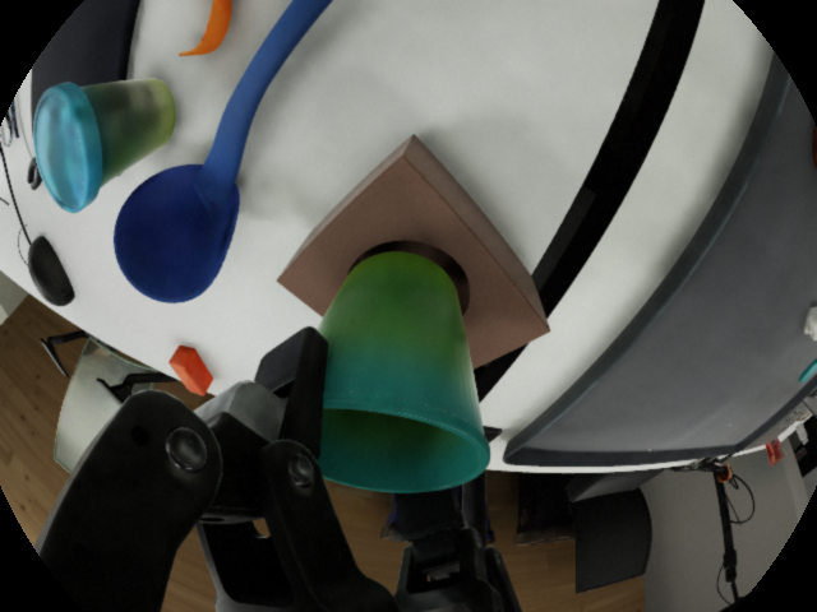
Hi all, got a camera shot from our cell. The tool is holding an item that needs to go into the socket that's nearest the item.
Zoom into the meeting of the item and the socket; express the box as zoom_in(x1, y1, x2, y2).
zoom_in(230, 120, 620, 510)
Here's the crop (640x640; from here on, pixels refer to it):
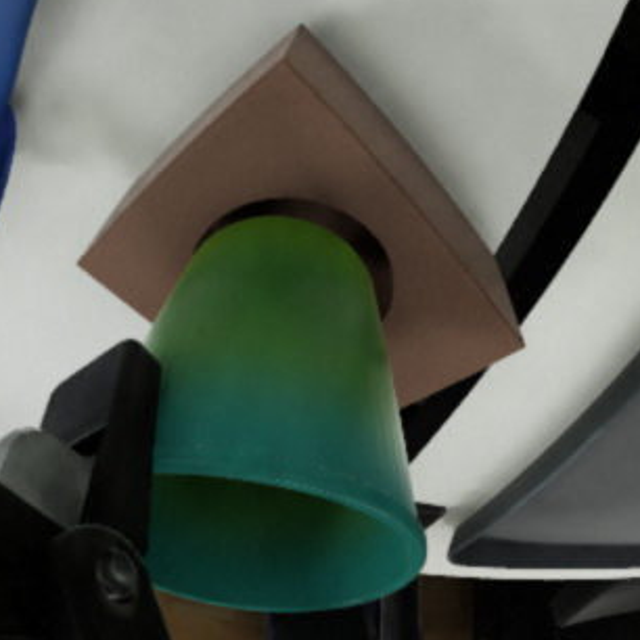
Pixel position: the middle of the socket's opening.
(290, 288)
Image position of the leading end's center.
(279, 294)
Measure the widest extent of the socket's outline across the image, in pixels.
205 px
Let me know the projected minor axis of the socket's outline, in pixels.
159 px
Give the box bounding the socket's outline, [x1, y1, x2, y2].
[190, 197, 393, 359]
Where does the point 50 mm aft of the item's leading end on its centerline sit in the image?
(254, 444)
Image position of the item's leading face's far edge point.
(269, 357)
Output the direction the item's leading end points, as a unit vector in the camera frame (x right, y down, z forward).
[0.08, -0.64, 0.77]
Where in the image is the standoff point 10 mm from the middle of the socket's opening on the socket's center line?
(287, 312)
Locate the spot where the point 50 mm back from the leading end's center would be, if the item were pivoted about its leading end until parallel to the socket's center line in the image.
(252, 447)
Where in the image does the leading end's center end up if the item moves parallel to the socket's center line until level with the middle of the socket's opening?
(280, 287)
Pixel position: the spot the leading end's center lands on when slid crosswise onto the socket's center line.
(289, 295)
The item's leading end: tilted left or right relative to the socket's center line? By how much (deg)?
0 degrees
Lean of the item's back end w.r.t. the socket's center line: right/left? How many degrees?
0 degrees
